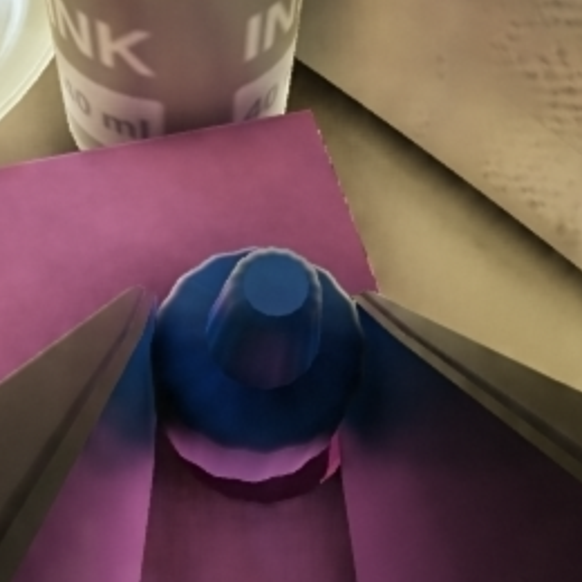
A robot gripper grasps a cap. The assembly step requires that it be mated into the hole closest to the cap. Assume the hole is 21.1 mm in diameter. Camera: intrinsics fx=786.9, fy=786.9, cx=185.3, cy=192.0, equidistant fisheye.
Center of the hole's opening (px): [261, 409]
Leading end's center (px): [249, 383]
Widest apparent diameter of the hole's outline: 192 px
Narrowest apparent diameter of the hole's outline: 179 px
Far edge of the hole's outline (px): [284, 324]
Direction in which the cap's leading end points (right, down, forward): [0.01, 0.46, 0.89]
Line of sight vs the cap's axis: 14 deg
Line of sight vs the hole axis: 17 deg
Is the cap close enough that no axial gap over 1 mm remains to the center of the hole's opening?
No
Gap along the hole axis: 8.8 mm
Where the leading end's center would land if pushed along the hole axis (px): [243, 407]
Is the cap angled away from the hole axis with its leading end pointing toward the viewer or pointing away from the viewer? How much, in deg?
Away, 4 deg
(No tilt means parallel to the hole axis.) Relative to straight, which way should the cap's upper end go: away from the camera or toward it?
Its upper end should go away from the camera.
